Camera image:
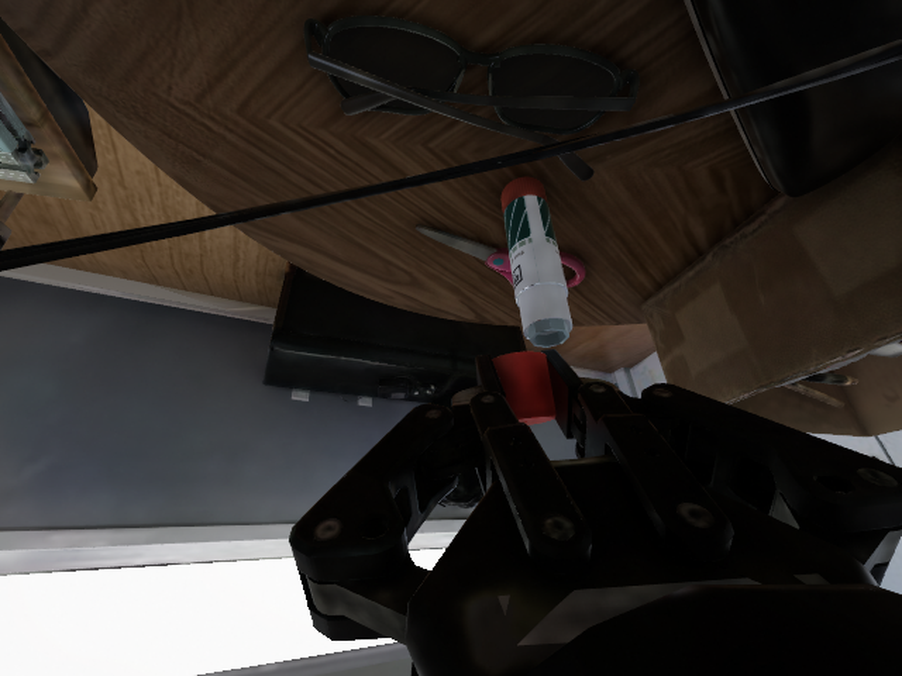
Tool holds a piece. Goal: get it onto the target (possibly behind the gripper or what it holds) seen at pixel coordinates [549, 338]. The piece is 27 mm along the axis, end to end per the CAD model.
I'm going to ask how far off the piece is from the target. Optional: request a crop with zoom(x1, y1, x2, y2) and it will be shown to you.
zoom(410, 260, 630, 480)
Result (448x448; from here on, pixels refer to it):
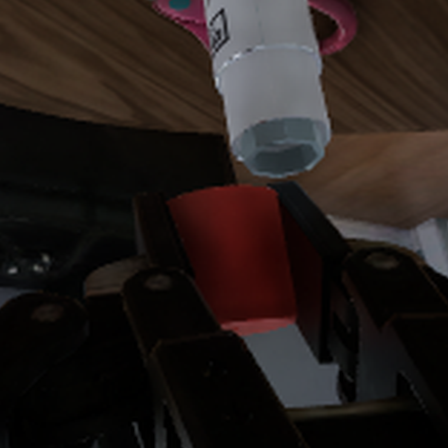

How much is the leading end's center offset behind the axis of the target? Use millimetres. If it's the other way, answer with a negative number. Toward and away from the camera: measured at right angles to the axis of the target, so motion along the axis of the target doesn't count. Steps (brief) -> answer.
Leading end at (216, 205), target at (283, 159)
Gap along the axis ≈ 15.8 mm
Pushed straight on, it lands at (208, 141)
Its miss has a component of 28.5 px toward the viewer
Scale that way ≈ 2.1 px/mm
Offset = 28.5 / 2.1 = 13.6 mm
Answer: -13.6

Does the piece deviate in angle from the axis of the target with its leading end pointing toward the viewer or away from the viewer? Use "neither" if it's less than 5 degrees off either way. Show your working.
If it were straight, the piece would be seen about 65° from end-on
It's seen about 74° from end-on
Its tail end leans 74 - 65 = 9° away from the viewer, so its leading end points toward the viewer
Answer: toward
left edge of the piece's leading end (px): (156, 214)
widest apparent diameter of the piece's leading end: 124 px
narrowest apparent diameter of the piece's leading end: 34 px
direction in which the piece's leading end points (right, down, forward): [-0.09, -0.93, 0.35]
